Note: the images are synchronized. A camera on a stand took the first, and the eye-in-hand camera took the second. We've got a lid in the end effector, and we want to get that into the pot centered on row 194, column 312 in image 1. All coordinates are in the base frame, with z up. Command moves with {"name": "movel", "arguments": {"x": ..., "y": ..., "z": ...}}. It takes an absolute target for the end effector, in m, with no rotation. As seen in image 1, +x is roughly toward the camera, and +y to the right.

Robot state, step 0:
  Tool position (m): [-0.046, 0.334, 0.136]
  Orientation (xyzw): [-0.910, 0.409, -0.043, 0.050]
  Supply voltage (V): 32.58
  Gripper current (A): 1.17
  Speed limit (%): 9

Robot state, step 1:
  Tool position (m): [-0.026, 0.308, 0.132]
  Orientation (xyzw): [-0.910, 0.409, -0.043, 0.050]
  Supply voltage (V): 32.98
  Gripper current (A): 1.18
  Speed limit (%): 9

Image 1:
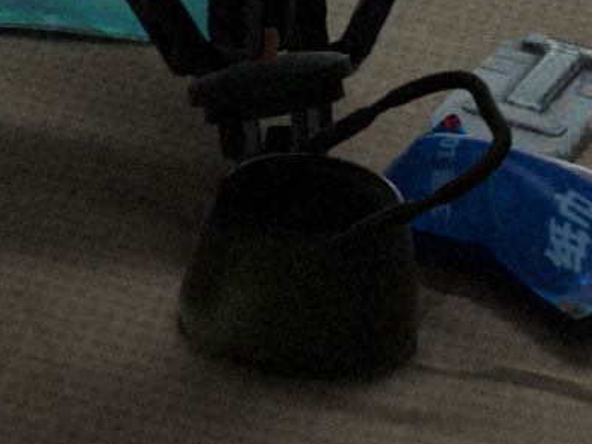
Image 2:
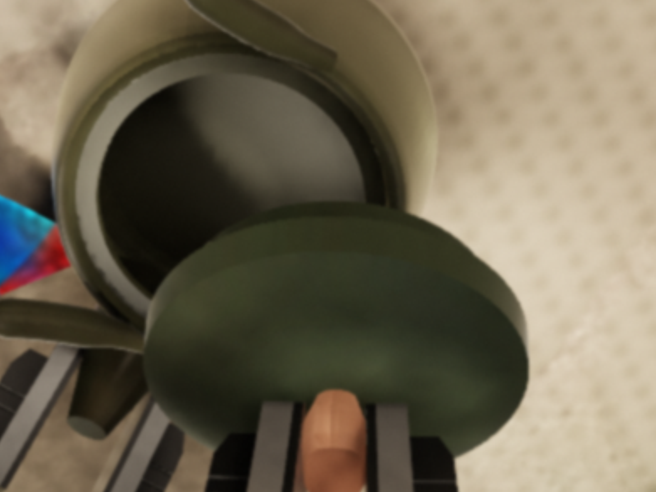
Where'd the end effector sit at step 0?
[-0.046, 0.334, 0.136]
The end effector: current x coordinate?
-0.026 m
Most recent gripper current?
1.18 A
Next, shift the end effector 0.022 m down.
{"name": "movel", "arguments": {"x": -0.026, "y": 0.308, "z": 0.110}}
